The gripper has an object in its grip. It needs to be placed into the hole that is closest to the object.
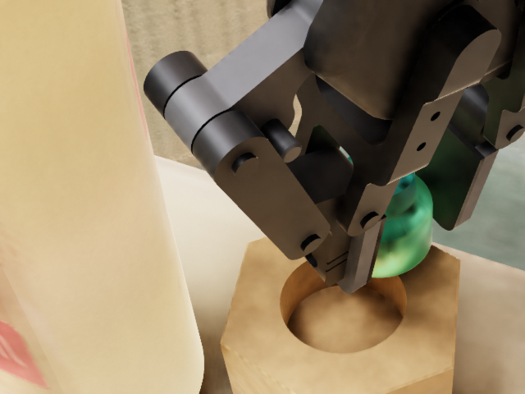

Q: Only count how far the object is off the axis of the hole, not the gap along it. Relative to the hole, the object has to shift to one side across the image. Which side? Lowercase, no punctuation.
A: left

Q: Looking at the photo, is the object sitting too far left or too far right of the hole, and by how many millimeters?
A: Too far right, 11.4 mm

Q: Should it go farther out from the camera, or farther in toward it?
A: Farther in toward the camera, 20.2 mm.
